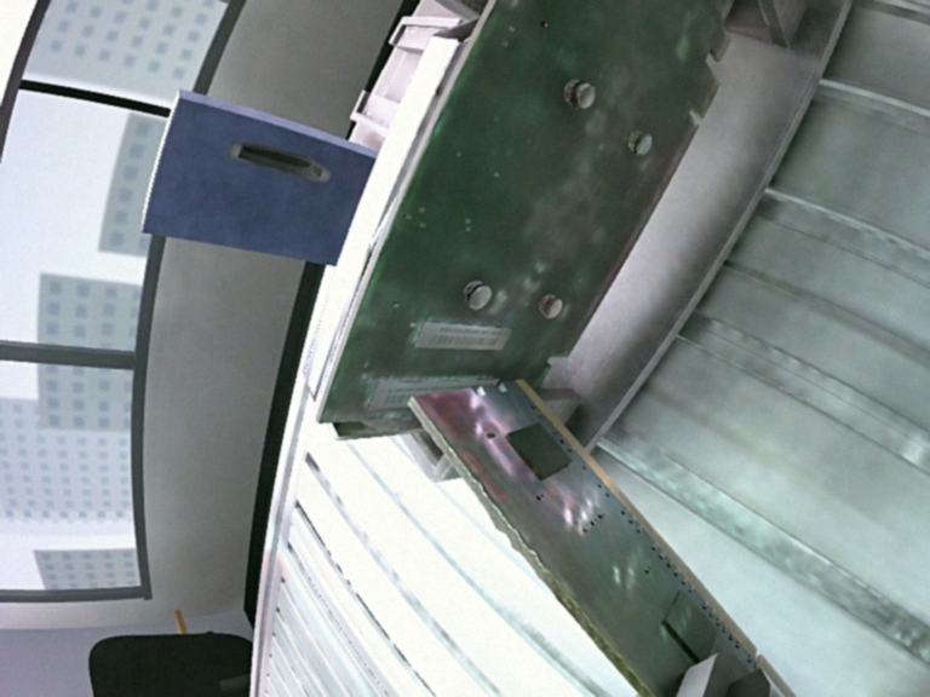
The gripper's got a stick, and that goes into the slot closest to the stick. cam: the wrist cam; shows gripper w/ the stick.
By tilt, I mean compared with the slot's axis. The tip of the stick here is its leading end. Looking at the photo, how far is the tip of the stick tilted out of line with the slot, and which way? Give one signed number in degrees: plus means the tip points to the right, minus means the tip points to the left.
-4°
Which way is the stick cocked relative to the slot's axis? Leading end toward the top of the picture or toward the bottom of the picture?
Up
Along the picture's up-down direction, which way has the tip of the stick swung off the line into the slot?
Upward
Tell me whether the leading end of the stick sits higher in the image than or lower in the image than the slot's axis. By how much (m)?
0.002 m lower
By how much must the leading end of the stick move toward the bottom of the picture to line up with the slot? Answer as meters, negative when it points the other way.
-0.002
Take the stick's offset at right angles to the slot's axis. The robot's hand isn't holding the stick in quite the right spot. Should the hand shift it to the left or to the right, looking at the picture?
It should shift it to the left.
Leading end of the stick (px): [474, 388]
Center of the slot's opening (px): [282, 161]
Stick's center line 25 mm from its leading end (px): [569, 504]
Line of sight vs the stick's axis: 69 degrees
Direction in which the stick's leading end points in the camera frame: [-0.58, -0.69, 0.44]
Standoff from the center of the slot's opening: 0.130 m
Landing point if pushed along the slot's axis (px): [286, 164]
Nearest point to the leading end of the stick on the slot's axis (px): [467, 385]
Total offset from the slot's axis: 0.002 m
